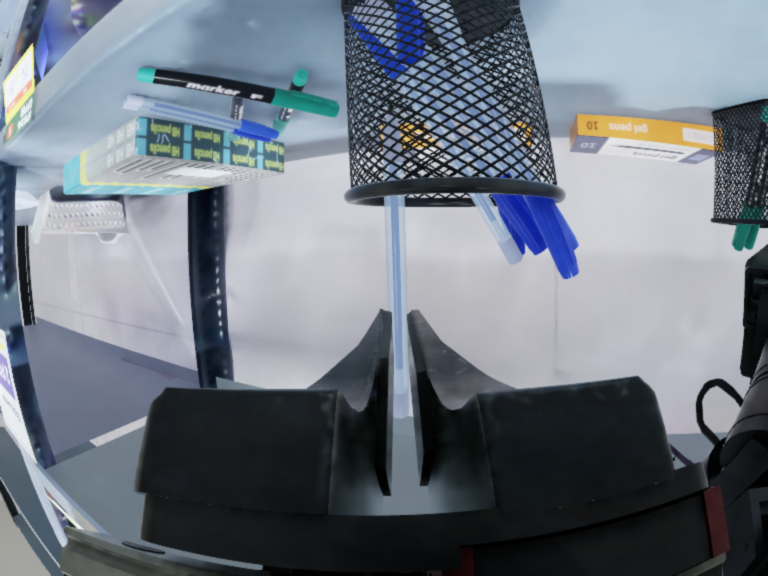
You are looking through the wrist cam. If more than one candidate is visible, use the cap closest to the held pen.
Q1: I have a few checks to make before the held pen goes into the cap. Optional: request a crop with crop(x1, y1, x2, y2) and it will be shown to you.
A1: crop(310, 30, 450, 170)
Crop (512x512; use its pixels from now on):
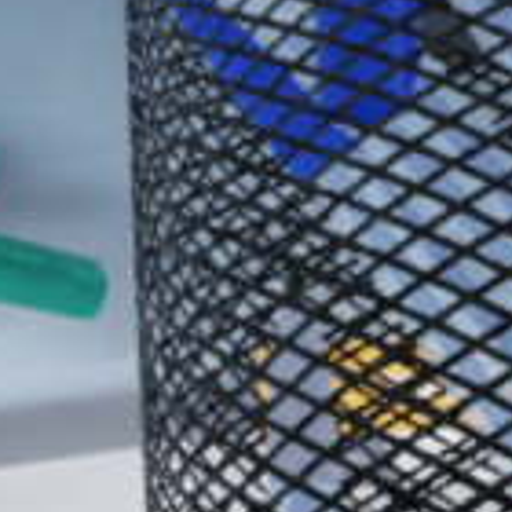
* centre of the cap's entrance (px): [363, 113]
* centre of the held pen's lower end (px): [294, 253]
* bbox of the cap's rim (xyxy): [327, 99, 398, 127]
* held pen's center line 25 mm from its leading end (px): [303, 489]
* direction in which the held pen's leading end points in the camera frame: [-0.04, -0.98, -0.21]
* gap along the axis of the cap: 16 mm
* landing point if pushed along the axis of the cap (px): [290, 112]
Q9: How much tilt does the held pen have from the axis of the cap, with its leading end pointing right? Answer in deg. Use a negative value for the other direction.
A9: -1
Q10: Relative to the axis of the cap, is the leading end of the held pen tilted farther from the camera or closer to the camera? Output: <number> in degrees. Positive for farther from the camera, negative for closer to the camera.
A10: -3
